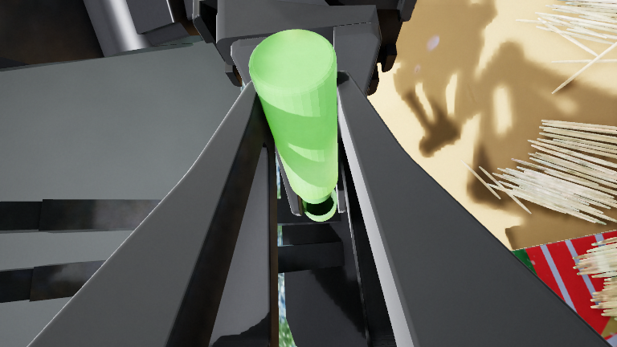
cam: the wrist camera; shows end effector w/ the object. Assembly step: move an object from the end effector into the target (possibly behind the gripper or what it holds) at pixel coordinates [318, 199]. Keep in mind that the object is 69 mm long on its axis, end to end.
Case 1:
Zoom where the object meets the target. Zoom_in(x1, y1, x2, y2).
zoom_in(260, 100, 400, 240)
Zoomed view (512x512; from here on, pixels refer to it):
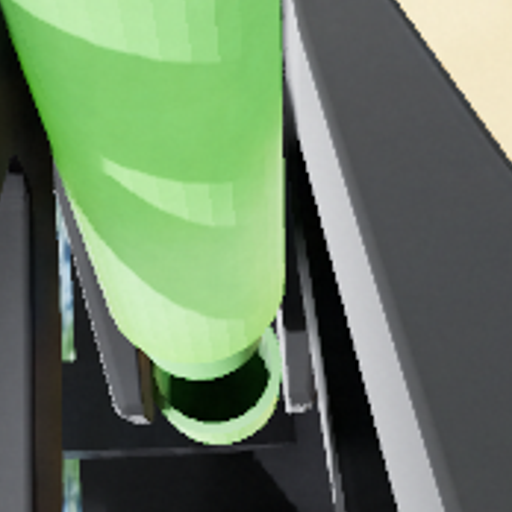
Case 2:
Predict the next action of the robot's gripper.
Swing the object's rear end 14° down in the image, pivoting on its leading end. Move the object 0.18 cm down in the image. Then push it straight in.
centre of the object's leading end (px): [200, 319]
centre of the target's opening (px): [212, 364]
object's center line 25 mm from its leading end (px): [181, 212]
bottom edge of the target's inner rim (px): [213, 424]
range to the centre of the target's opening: 14.9 cm
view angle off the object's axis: 24°
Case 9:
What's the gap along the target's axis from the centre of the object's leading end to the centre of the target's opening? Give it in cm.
Can't tell exactly from nearly end-on: probably 2.10 to 3.60 cm. A look from the side would help.
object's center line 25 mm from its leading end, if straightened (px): [187, 272]
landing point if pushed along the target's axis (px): [210, 351]
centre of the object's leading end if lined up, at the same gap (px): [203, 334]
